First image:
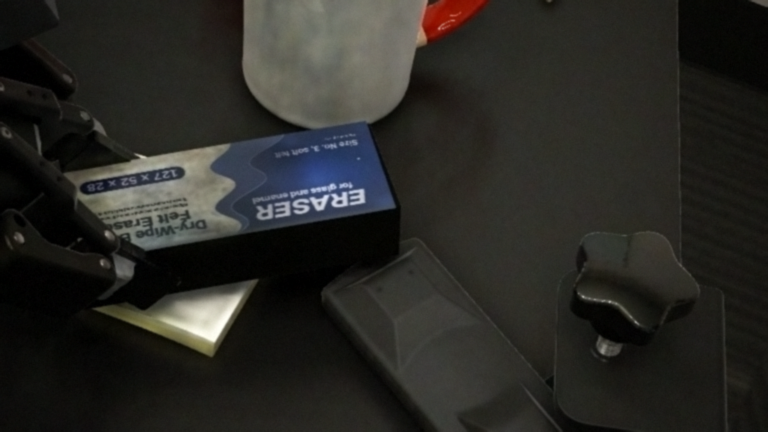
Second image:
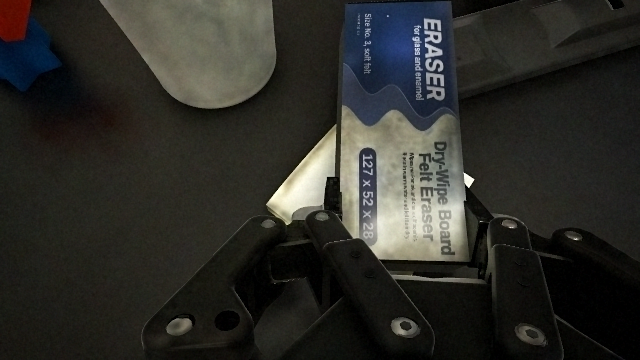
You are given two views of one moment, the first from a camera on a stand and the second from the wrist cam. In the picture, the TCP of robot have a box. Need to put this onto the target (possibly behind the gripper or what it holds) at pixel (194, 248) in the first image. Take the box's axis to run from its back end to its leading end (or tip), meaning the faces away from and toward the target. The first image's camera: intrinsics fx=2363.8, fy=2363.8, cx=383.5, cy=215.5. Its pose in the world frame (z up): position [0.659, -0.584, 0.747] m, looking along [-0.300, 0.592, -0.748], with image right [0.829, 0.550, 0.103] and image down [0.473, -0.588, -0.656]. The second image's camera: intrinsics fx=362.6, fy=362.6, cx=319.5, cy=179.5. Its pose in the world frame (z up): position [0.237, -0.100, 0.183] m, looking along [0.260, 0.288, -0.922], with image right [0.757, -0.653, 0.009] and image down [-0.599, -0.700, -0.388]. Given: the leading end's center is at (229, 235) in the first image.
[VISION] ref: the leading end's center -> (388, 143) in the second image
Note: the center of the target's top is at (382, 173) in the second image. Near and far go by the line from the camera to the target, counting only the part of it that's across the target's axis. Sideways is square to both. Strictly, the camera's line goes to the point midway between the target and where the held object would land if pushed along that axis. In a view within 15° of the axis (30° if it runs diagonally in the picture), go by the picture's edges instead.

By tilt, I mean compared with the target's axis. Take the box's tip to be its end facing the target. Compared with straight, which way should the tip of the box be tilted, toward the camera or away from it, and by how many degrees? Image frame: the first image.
Away from the camera, 3.0°
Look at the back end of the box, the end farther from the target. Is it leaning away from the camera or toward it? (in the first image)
Away
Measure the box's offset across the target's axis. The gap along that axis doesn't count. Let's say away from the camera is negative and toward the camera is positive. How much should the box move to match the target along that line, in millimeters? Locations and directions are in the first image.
+1.2 mm
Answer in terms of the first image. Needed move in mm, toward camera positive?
1.2 mm
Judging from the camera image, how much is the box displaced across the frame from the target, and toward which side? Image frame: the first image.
13.9 mm toward the right
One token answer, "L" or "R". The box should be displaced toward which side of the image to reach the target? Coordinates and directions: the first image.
L
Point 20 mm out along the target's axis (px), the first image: (196, 216)
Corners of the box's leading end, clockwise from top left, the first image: (63, 215), (369, 164), (399, 256), (81, 311)
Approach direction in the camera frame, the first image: [-0.10, 0.66, 0.75]
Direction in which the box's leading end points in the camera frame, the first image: [0.01, 0.70, 0.72]
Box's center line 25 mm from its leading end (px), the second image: (394, 121)
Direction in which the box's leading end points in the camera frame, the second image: [0.07, 0.30, 0.95]
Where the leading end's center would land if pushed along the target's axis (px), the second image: (385, 150)
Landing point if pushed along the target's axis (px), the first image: (228, 248)
